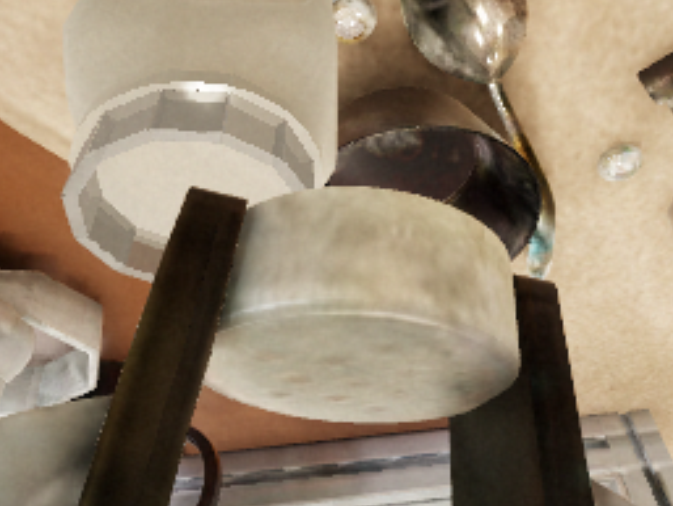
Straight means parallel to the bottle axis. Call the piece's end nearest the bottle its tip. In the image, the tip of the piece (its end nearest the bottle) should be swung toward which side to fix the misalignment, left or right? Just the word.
left

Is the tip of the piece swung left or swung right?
It's swung right.

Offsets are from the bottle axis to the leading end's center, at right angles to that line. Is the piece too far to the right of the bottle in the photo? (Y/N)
Y

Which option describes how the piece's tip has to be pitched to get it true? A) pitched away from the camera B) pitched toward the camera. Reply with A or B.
A

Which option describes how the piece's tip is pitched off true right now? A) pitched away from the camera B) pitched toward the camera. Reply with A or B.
B
